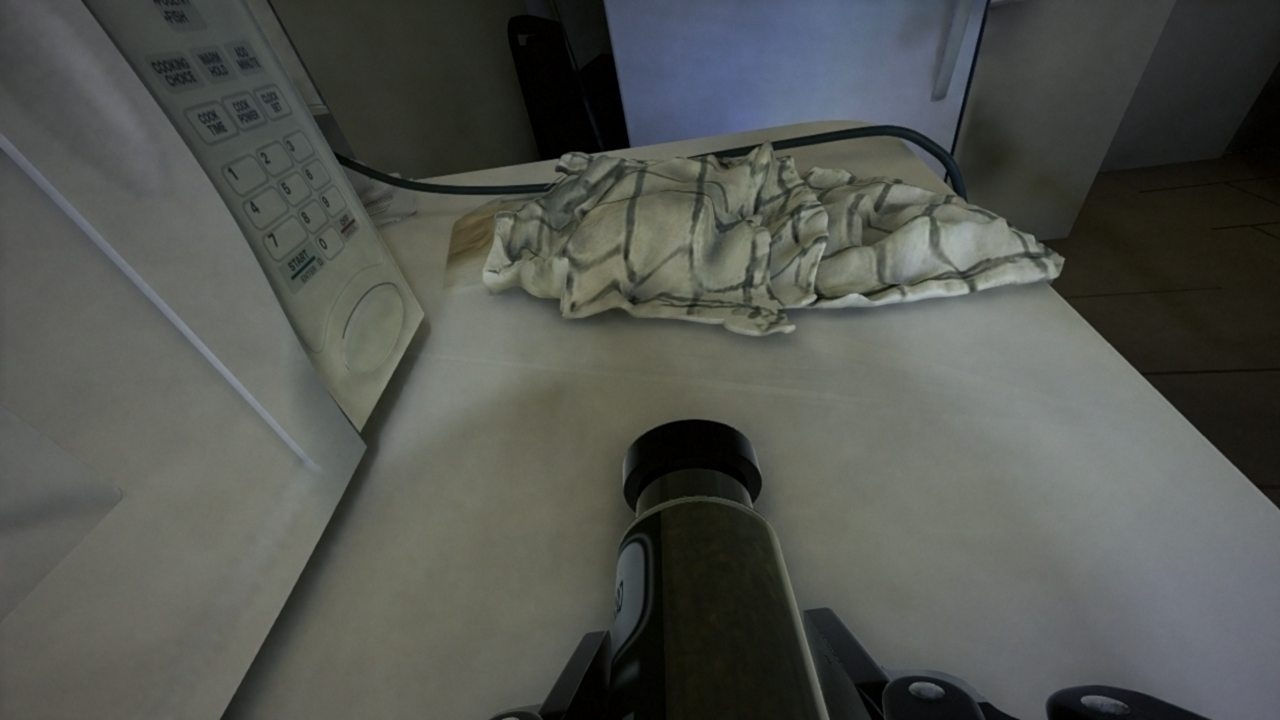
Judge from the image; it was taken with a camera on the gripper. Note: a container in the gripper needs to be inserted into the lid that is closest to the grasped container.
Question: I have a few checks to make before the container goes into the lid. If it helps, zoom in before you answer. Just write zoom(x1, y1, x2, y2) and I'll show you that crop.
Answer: zoom(390, 220, 890, 720)
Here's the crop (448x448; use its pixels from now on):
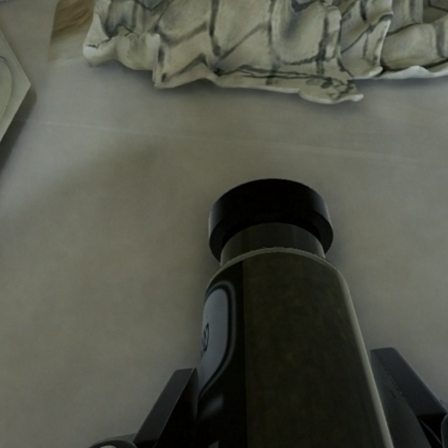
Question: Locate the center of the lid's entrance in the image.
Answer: (271, 243)
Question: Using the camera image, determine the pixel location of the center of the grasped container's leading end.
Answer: (272, 259)
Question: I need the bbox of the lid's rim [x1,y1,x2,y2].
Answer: [222, 213, 320, 269]
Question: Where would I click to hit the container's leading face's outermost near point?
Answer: (267, 222)
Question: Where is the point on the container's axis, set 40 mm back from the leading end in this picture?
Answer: (285, 386)
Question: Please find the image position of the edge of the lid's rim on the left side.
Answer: (222, 248)
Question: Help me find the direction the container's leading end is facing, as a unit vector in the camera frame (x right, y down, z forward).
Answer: [0.02, -0.52, 0.85]
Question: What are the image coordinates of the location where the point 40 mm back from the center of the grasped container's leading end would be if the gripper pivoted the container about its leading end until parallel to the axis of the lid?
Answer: (288, 397)
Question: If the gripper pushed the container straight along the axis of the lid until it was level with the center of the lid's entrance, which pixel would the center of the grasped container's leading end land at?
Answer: (269, 238)
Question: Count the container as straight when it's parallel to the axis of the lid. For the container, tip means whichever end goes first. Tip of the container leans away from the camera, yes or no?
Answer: Yes
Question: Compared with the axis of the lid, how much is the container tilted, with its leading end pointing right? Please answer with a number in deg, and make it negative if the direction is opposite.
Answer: 1
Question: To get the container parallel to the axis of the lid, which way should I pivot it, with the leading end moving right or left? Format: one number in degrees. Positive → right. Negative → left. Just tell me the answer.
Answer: -1
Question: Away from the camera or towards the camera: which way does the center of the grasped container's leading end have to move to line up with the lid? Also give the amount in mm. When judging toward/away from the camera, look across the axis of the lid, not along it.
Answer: away, 3 mm
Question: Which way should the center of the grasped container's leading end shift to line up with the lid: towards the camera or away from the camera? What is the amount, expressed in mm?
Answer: away, 3 mm
